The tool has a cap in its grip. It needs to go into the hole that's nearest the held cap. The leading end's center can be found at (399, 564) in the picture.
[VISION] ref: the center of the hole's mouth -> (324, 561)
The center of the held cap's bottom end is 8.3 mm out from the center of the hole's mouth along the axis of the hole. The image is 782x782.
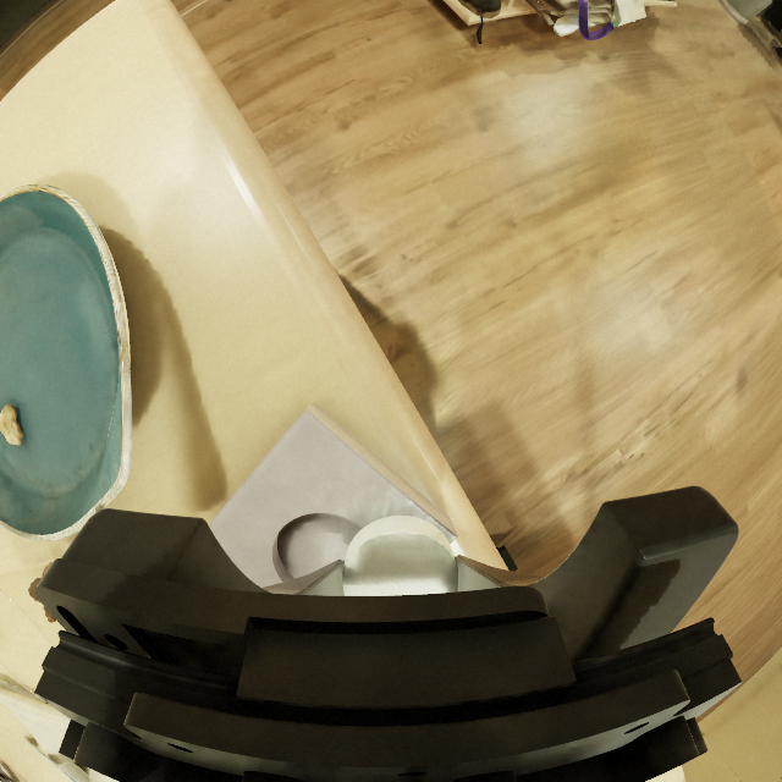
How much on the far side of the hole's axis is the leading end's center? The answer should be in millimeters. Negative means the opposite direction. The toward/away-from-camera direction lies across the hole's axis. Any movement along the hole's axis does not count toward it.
-5.5
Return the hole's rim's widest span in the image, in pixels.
107
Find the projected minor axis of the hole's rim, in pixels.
88
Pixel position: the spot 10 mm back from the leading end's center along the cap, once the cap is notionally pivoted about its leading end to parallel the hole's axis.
(401, 577)
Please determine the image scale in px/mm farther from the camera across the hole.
1.9
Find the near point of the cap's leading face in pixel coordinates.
(404, 515)
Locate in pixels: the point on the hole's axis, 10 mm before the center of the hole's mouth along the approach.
(321, 573)
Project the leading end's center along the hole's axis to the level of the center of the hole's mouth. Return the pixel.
(398, 555)
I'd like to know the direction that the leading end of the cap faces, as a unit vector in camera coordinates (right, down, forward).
[-0.01, -0.03, 1.00]
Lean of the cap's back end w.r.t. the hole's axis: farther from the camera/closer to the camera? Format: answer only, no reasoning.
closer
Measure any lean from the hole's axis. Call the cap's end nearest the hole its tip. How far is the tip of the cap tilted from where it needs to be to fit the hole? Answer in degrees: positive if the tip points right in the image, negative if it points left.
+2°
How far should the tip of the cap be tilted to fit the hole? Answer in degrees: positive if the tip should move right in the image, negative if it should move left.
-2°
